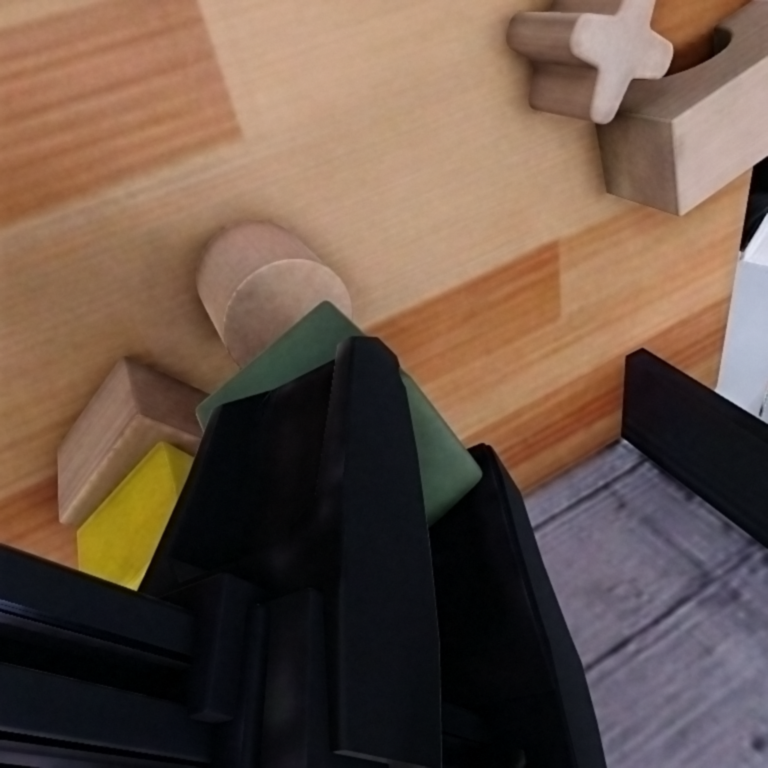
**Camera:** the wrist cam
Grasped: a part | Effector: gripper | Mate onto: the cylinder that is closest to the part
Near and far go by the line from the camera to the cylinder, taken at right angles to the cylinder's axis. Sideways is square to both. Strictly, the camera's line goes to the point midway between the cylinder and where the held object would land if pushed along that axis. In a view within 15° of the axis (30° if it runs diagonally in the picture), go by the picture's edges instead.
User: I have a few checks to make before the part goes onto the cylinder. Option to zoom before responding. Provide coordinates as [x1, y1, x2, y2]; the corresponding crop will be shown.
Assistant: [70, 190, 490, 610]
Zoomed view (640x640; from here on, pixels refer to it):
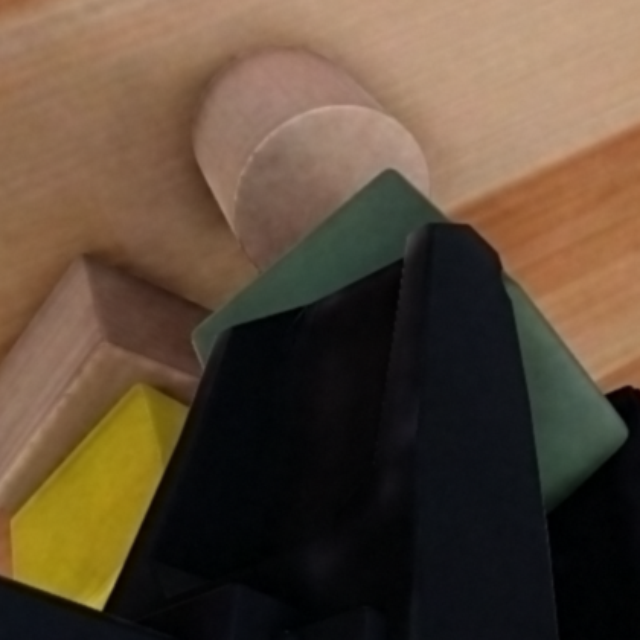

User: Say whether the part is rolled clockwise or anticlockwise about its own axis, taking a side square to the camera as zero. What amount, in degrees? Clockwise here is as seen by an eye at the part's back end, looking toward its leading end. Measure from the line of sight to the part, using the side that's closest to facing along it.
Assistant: 8° anticlockwise

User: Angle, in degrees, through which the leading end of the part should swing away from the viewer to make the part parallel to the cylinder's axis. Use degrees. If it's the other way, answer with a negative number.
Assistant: -1

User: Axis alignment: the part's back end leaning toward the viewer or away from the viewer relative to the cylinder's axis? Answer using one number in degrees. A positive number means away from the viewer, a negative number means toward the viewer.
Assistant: -1
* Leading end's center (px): (360, 320)
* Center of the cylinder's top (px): (337, 204)
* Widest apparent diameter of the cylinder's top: 207 px
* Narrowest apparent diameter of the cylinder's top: 179 px
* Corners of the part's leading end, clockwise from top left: (183, 333), (393, 158), (509, 309), (332, 459)
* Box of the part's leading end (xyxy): [183, 158, 509, 459]
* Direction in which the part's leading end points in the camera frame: [-0.43, -0.47, 0.77]

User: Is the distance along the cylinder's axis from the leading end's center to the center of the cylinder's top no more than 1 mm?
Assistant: No
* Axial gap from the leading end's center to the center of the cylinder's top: 27.4 mm
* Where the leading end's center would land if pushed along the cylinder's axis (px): (292, 219)
